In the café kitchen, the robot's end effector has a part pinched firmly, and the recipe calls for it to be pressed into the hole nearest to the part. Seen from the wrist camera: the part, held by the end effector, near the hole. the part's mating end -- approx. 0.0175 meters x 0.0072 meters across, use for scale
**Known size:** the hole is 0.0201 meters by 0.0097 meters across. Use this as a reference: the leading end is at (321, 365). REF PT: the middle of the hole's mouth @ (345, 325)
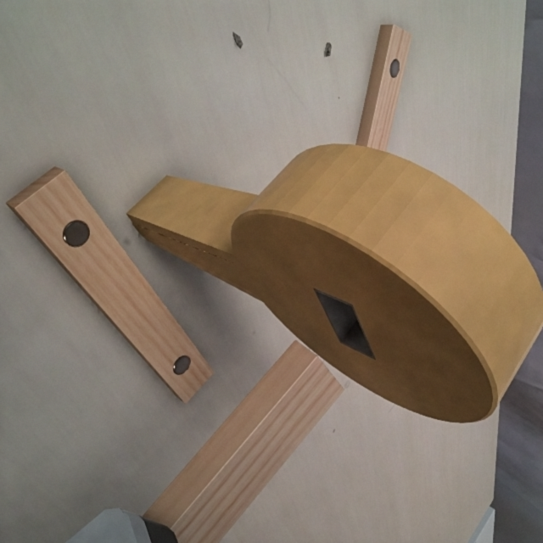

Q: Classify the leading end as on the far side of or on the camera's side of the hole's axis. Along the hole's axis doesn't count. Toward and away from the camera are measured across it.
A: far side

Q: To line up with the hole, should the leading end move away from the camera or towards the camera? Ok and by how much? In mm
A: towards, 2.9 mm

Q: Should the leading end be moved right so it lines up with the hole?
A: no

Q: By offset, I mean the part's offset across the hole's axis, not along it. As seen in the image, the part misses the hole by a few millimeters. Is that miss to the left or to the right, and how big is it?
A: To the right, 1.0 mm

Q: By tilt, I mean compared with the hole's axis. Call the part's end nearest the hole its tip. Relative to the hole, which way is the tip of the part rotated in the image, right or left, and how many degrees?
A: Right, 3.2 degrees

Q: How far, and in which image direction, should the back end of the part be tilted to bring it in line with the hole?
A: 3.2° to the right

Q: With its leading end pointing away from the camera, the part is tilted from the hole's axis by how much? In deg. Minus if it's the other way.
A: -8.4

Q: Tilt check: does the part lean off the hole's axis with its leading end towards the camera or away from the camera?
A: towards

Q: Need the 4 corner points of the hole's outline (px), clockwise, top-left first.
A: (315, 291), (351, 306), (373, 357), (340, 341)

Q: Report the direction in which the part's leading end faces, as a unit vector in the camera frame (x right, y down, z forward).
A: [0.66, -0.72, 0.19]

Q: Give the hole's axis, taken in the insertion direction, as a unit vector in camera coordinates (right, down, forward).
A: [0.62, -0.71, 0.34]

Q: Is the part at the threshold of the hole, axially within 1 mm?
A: no

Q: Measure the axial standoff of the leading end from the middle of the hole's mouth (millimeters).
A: 10.0 mm

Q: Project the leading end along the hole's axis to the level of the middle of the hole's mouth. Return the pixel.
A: (346, 331)

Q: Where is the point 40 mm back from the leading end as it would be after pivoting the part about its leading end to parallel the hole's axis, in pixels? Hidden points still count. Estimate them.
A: (201, 523)
